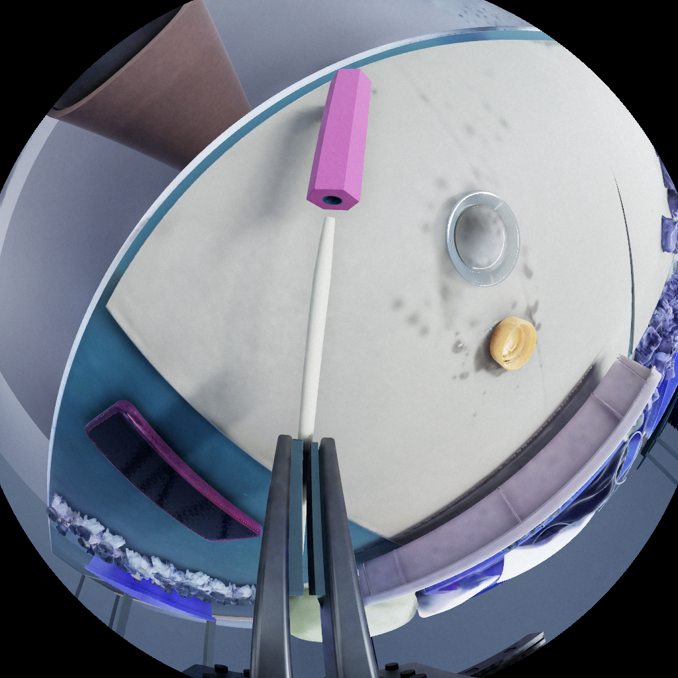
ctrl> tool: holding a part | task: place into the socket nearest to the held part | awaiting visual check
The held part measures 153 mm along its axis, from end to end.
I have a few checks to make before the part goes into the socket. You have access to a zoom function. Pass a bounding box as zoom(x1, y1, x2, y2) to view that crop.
zoom(230, 140, 380, 290)
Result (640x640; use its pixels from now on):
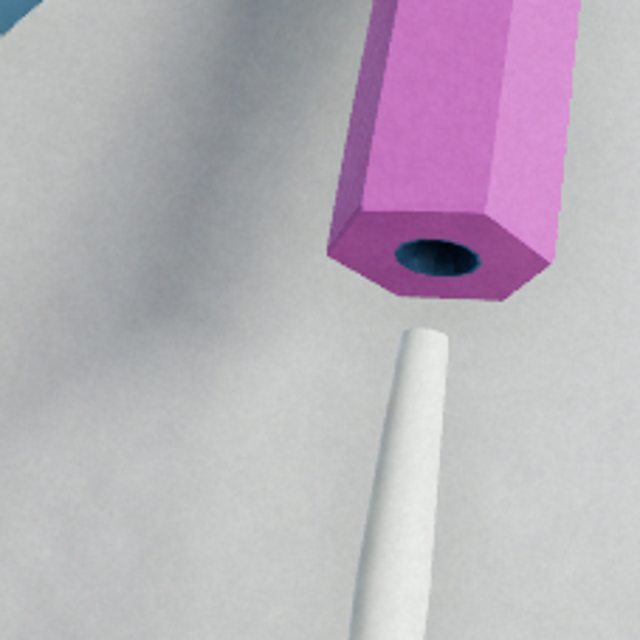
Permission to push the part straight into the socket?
Yes. It's lined up and straight, so guide it straight in.
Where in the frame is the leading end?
(425, 331)
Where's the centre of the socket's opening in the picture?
(437, 258)
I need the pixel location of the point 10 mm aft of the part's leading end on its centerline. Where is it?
(407, 469)
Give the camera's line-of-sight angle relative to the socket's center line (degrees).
63
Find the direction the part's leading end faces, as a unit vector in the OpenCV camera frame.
[0.12, -0.99, -0.10]
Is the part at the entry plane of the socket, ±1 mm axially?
no
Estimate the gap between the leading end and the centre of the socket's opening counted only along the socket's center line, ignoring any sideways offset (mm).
5.6
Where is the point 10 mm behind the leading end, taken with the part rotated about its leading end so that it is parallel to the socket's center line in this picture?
(408, 468)
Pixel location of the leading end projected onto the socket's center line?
(428, 329)
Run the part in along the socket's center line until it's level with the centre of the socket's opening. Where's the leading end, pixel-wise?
(435, 260)
